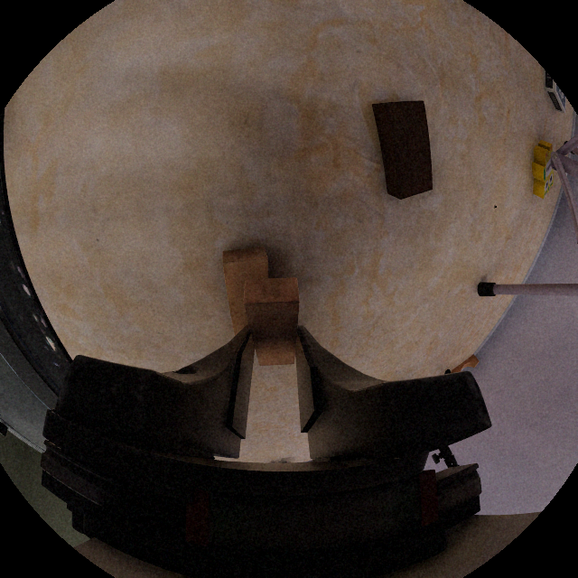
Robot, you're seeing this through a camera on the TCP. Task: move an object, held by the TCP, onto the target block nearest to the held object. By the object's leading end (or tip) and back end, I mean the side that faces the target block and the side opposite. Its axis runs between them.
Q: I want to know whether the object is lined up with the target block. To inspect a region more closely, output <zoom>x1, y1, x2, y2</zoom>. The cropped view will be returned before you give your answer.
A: <zoom>210, 220, 390, 400</zoom>
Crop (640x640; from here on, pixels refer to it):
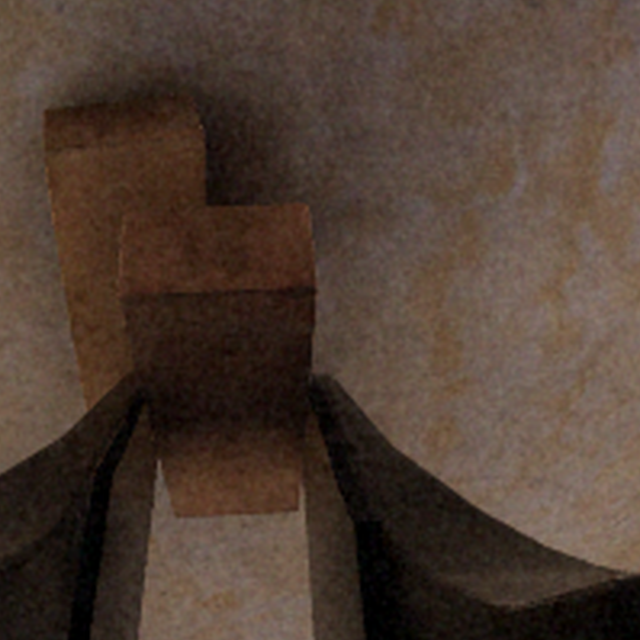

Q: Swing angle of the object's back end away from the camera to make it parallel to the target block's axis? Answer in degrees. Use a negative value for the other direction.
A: -12

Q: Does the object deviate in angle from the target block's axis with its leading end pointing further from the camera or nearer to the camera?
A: Nearer

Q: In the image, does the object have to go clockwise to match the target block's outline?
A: Yes.

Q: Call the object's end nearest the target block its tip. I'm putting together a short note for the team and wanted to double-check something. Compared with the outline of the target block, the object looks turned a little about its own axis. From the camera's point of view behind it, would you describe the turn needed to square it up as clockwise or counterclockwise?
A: Clockwise

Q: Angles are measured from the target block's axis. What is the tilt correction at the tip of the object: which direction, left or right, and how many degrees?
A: Left, 11°

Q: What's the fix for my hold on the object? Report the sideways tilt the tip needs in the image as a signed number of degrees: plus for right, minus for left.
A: -11°

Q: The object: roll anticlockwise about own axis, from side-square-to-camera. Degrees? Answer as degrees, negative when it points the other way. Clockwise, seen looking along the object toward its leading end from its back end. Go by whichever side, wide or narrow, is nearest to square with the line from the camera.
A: 1

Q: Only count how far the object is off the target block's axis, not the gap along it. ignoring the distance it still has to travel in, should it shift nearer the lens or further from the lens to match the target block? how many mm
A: nearer the lens, 1.4 mm

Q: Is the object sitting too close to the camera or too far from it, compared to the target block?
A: Too far

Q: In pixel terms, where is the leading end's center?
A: (226, 355)

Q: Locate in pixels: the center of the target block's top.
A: (141, 328)

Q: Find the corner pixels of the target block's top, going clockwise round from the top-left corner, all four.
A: (39, 150), (208, 131), (216, 452), (95, 470)

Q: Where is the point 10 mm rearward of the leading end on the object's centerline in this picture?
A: (228, 406)

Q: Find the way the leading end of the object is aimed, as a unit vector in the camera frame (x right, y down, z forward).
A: [-0.07, -0.76, 0.64]

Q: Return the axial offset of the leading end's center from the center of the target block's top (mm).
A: 10.4

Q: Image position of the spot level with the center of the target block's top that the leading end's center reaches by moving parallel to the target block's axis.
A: (214, 316)
